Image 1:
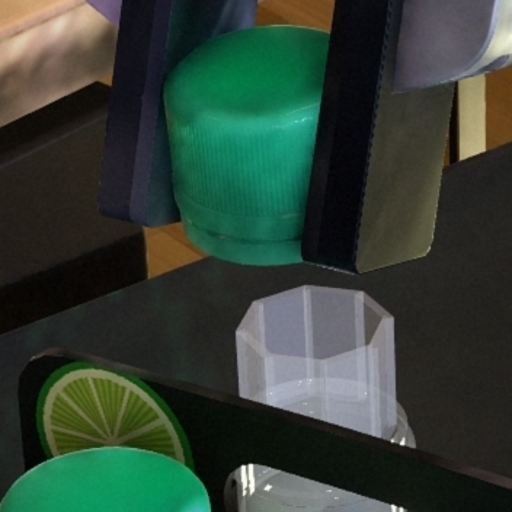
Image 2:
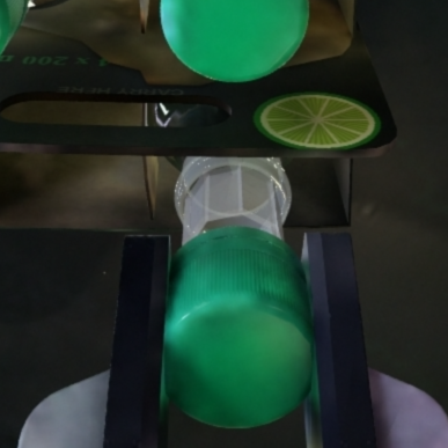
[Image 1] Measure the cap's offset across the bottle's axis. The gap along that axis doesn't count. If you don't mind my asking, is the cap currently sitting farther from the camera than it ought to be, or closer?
closer
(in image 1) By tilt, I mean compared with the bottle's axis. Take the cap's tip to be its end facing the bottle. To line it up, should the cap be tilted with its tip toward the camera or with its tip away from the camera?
Tilt it 3° with its tip toward the camera.
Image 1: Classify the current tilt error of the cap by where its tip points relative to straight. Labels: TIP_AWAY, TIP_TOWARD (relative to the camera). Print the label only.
TIP_AWAY
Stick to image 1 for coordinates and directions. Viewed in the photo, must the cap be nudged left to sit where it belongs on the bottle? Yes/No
No
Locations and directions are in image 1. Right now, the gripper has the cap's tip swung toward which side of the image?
Right
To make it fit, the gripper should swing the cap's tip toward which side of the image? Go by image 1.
Left
